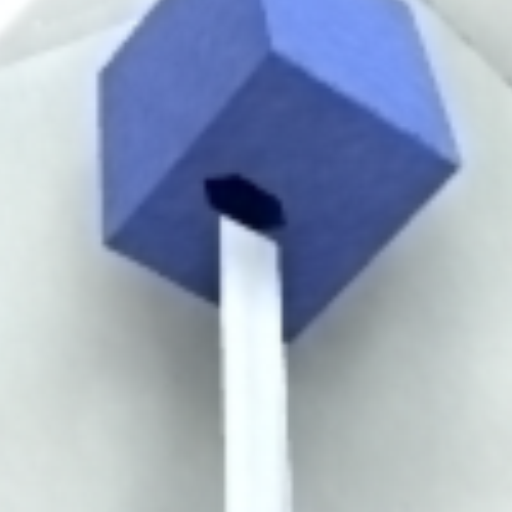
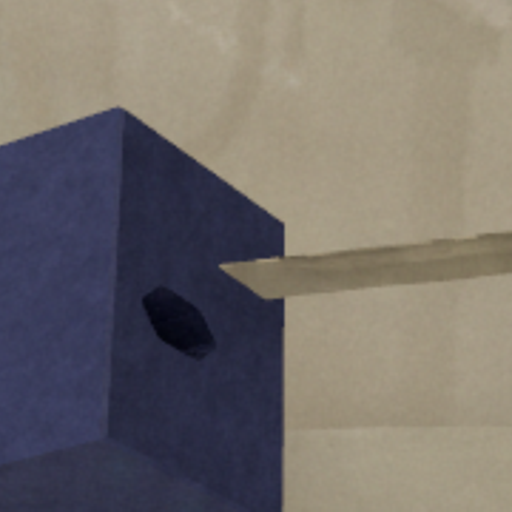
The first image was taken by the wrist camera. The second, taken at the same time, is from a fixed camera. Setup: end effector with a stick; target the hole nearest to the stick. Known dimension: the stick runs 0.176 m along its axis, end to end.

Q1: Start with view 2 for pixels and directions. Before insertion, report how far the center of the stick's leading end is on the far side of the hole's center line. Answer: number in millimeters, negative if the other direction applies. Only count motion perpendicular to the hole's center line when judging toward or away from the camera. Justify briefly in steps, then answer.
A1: View 2: leading end at (242, 282), hole at (179, 323)
View 1: leading end at (248, 230), hole at (245, 203)
Let g be the gap along the axis, d the offset away from view 2's camera, and s the offset downward in view 2
s ≈ -2.2 mm
In view 2 it looks 6.8 mm out along the axis: 0.85 g + 0.53 d = 6.8
In view 1 it looks -0.1 mm across the axis (right is positive): 0.97 d - 0.25 s = -0.1
Solving: g = 8.4 mm, d = -0.7 mm
=> -0.7
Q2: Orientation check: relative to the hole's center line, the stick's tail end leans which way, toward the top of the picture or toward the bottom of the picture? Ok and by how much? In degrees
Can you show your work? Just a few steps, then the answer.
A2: Leading end at (242, 282)
20 mm back along its center line: (425, 262)
If it were straight, that would be at (423, 231)
The difference has a component of 30.5 px toward the bottom of the picture
At about 10.88 px/mm, that's 30.5 / 10.88 = 2.8 mm
Its tail end leans asin(2.8 / 20) = 8° that way, so its leading end points toward the top of the picture
=> down, 8°
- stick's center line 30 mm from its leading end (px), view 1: (256, 429)
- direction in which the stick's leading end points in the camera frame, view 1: [0.01, -0.72, 0.70]
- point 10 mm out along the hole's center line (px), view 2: (265, 299)
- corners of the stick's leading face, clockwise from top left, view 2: (219, 264), (265, 297), (264, 300), (219, 267)
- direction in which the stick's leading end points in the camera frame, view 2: [-0.88, 0.15, 0.45]
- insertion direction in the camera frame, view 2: [-0.87, 0.29, 0.41]
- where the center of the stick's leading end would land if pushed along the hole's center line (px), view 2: (170, 302)
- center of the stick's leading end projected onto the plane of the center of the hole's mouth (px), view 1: (242, 188)
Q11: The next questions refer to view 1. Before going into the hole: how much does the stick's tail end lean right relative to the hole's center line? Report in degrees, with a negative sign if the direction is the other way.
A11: -4
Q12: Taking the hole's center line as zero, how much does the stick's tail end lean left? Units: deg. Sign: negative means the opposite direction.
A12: 4
